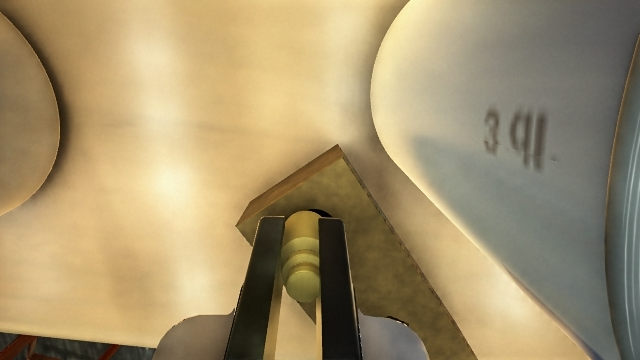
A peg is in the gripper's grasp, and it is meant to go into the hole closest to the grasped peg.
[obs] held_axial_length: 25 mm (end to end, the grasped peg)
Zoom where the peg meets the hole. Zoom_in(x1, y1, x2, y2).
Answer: zoom_in(230, 160, 370, 300)
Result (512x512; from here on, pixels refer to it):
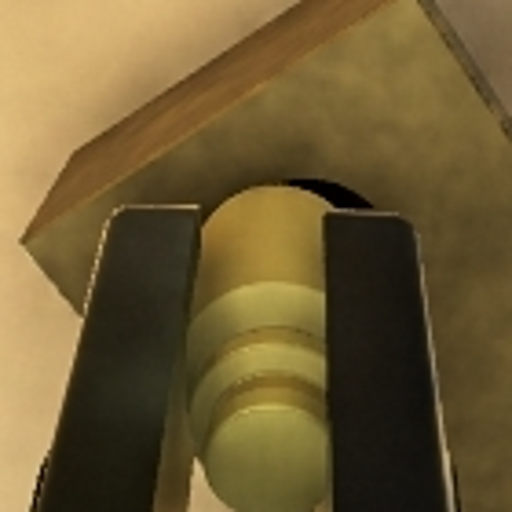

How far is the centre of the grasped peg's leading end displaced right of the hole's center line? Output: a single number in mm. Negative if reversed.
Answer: -2.5

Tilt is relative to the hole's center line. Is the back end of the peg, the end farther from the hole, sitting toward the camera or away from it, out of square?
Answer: Away from it

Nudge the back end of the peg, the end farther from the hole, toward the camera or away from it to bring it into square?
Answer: Toward the camera

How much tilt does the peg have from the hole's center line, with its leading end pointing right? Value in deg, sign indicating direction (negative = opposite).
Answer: -1
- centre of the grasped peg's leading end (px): (277, 256)
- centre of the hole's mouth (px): (307, 265)
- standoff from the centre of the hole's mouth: 3.1 mm
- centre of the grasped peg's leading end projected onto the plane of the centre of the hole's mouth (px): (278, 240)
